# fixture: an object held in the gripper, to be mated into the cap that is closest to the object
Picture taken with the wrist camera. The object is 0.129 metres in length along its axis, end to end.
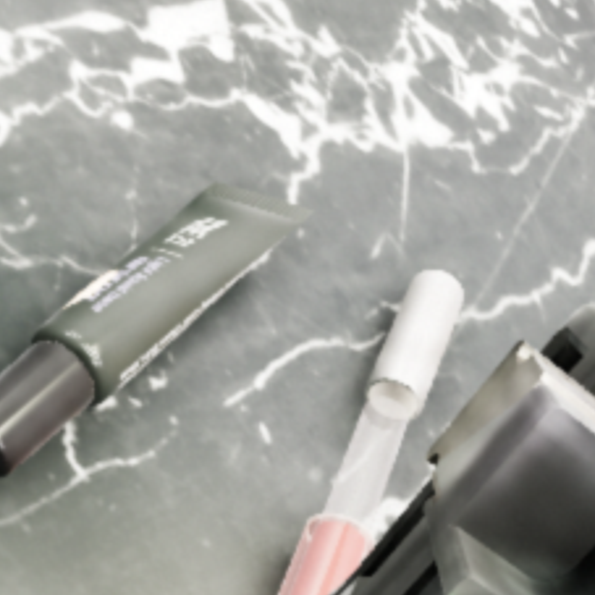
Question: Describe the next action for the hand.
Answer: Tilt the object's rear end 3° away from the camera, pivoting on its leading end. Move the object 2.5 mm away from the camera. Then push it straight in.
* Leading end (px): (386, 413)
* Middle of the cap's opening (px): (392, 400)
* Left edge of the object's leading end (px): (364, 405)
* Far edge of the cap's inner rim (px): (386, 416)
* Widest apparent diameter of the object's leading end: 46 px
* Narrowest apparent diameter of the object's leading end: 32 px
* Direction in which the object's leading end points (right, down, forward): [0.30, -0.77, 0.57]
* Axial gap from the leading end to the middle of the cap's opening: 6.7 mm
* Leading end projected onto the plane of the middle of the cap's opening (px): (394, 393)
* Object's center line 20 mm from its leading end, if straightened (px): (359, 479)
